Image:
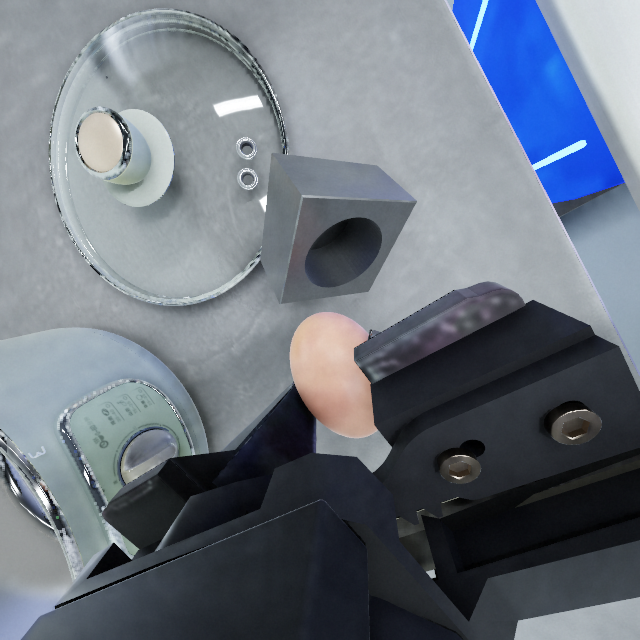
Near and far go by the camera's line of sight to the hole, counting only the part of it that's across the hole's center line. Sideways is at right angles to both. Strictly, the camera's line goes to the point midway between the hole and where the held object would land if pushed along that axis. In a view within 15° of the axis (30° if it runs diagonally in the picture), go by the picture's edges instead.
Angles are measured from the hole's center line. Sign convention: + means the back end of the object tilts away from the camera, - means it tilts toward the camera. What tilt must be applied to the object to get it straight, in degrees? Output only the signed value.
-11.1
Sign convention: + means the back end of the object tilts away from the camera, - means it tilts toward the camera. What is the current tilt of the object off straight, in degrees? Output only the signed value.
+11.1
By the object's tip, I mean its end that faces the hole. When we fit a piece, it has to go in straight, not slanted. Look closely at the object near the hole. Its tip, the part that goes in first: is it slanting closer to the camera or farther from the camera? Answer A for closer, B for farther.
A
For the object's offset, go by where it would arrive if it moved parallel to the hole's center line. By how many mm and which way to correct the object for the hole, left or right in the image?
30.1 mm right
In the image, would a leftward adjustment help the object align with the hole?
No
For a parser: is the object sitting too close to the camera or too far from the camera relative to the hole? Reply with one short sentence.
It is too far from the camera.
